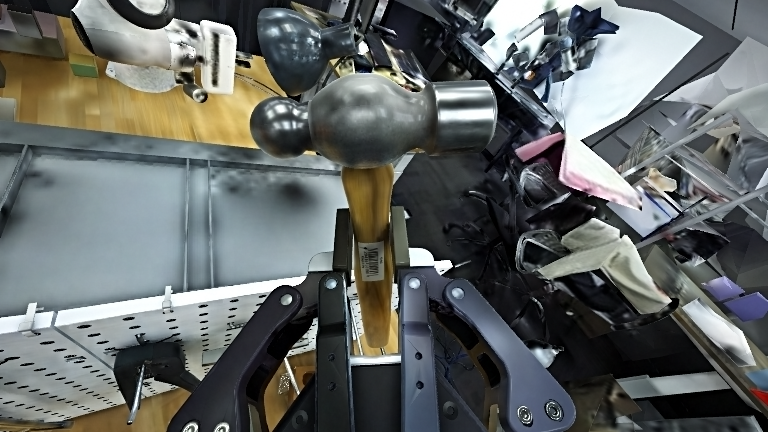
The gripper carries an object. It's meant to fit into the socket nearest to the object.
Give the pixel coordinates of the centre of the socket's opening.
[311, 378]

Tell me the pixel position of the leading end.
[377, 338]

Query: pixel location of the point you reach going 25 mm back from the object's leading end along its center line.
[377, 332]

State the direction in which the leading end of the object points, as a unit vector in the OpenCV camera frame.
[0.00, 0.63, 0.78]

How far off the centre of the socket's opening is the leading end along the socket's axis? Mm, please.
Can't tell exactly at this size: about 265 to 332 mm. A closer look would help.

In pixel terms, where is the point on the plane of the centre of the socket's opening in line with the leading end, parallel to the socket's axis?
[311, 378]

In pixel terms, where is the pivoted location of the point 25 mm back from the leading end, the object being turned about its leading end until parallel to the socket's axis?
[386, 333]

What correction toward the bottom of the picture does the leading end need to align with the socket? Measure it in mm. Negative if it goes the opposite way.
-0.2

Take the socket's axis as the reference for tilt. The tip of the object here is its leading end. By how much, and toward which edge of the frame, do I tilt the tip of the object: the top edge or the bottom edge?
13° toward the top edge

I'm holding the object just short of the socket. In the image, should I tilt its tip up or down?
Up

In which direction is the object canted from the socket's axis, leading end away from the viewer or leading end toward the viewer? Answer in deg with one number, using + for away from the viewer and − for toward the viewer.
23
